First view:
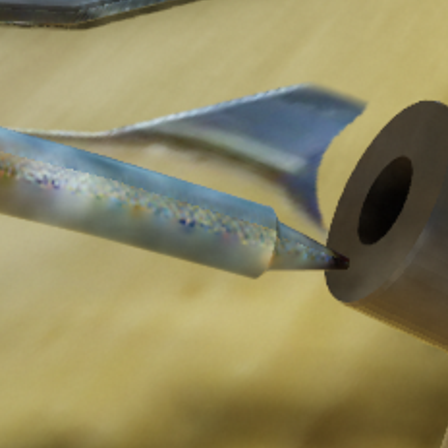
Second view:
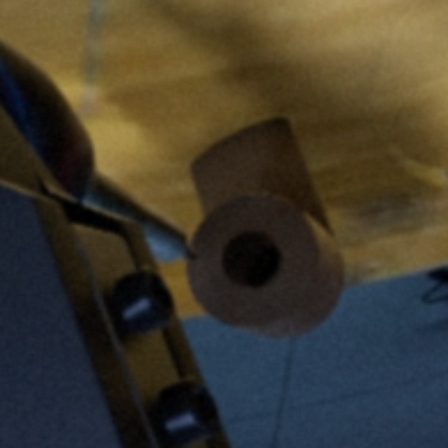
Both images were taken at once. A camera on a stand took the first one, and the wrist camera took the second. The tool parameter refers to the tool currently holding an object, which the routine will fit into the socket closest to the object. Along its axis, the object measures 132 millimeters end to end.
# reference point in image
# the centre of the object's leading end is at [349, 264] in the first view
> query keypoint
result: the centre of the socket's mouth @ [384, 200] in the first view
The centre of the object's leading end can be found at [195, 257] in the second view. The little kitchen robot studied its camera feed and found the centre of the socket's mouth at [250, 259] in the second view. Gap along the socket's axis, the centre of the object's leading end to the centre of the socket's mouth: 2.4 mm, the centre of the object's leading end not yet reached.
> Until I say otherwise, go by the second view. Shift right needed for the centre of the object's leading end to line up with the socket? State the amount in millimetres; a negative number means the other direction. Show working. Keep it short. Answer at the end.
Leading end at [195, 257], socket at [250, 259]
Gap along the axis ≈ 2.4 mm
Pushed straight in, it lands at [199, 259]
Its miss has a component of 50.7 px left
Scale that way ≈ 6.17 px/mm
Offset = 50.7 / 6.17 = 8.2 mm
Answer: 8.2

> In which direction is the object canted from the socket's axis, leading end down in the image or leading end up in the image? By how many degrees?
down, 7°

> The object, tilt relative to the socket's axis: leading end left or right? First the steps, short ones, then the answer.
Leading end at [195, 257]
30 mm back along its center line: [91, 199]
If it were straight, that would be at [123, 220]
The difference has a component of 32.8 px left
At about 6.97 px/mm, that's 32.8 / 6.97 = 4.7 mm
Its rear end leans asin(4.7 / 30) = 9° that way, so its leading end points right
Answer: right
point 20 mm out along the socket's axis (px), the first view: [203, 108]
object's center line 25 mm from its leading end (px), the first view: [89, 205]
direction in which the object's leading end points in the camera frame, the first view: [0.85, 0.17, 0.50]
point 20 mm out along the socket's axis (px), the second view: [211, 236]
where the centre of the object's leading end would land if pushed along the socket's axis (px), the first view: [371, 274]

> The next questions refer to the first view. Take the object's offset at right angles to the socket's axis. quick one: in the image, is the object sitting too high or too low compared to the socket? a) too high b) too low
b

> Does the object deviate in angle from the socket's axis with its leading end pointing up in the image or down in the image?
up

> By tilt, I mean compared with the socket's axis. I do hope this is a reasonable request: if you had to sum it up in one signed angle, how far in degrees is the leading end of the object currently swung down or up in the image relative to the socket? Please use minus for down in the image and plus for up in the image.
+12°
